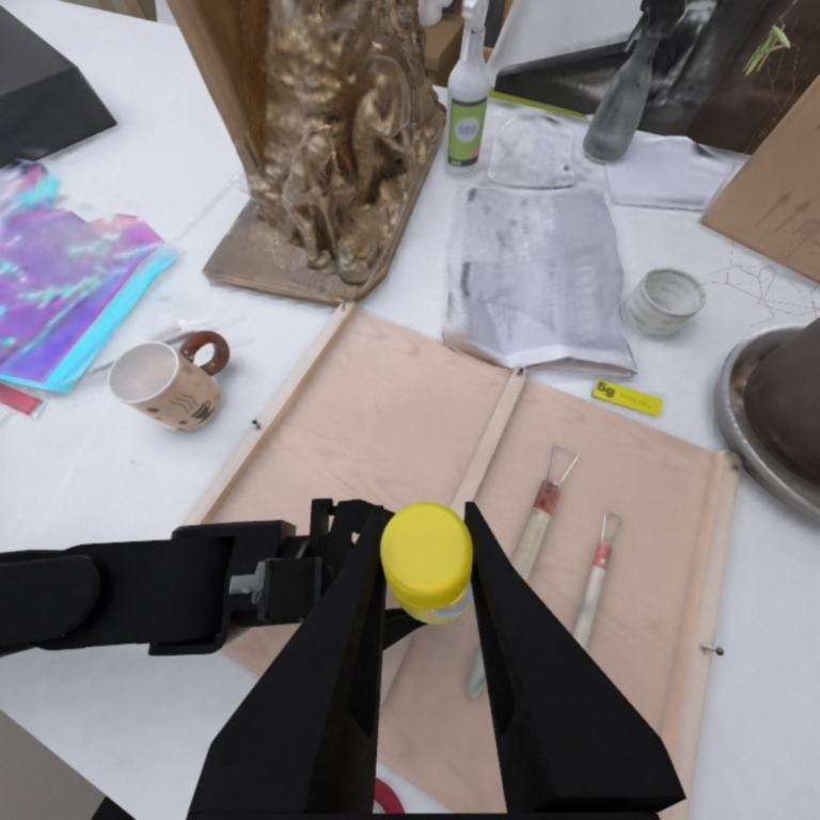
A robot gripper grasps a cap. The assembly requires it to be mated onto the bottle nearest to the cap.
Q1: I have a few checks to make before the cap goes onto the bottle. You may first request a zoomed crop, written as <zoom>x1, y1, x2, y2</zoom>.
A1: <zoom>340, 510, 510, 680</zoom>
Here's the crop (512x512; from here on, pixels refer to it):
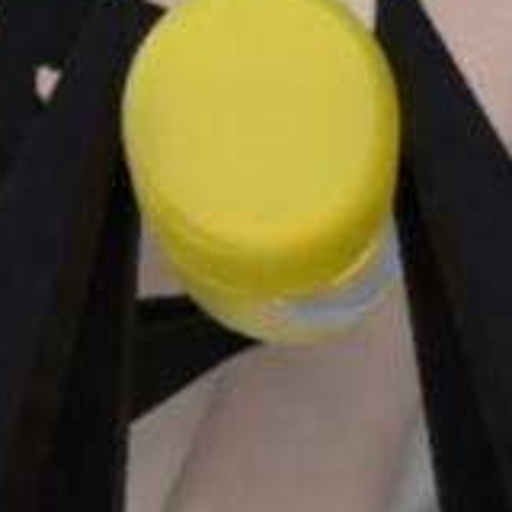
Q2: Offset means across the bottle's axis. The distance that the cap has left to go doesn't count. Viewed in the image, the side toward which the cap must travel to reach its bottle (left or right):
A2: Right
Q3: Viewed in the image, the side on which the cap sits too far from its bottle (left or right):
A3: Left
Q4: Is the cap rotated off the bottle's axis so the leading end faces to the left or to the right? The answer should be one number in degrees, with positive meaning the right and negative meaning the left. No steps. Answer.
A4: 2.1
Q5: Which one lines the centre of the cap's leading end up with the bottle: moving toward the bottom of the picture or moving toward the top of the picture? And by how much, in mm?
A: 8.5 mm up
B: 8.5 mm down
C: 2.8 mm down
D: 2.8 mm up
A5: B
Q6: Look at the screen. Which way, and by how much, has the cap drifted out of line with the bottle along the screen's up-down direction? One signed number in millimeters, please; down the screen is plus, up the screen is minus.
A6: -8.5 mm
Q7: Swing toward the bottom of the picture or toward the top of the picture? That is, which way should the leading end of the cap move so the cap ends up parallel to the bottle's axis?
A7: Up
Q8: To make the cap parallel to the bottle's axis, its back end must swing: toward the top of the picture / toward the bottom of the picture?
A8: Down
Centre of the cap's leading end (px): [263, 152]
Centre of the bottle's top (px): [316, 214]
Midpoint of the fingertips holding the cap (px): [255, 8]
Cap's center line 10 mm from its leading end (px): [261, 124]
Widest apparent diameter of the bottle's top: 201 px
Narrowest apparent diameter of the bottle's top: 178 px
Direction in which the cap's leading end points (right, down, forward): [0.07, 0.65, 0.76]
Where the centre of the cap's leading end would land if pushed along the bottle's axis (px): [260, 148]
